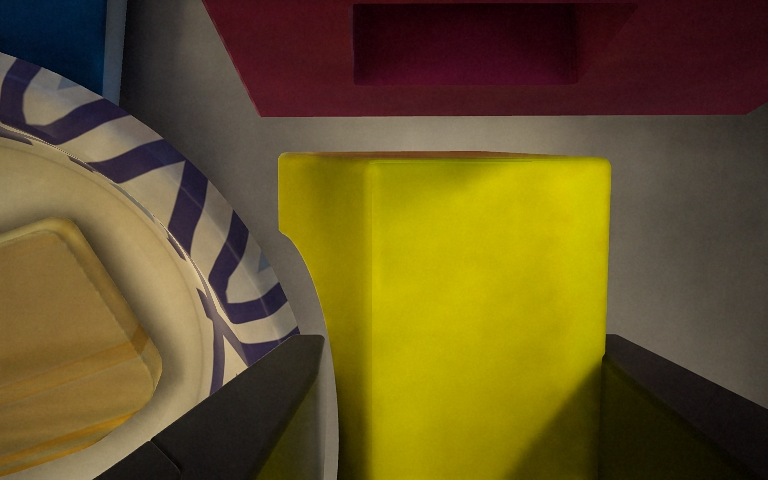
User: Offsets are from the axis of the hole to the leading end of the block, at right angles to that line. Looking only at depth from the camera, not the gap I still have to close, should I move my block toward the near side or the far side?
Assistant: Toward the far side.
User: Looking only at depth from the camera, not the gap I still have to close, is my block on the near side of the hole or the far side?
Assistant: It's on the near side.
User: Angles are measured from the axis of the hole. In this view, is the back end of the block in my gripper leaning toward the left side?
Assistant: Yes
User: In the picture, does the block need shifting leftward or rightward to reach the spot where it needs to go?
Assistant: It needs shifting rightward.
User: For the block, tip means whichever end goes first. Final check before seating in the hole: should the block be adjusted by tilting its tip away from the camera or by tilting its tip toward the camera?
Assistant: It should be adjusted by tilting its tip 14° away from the camera.
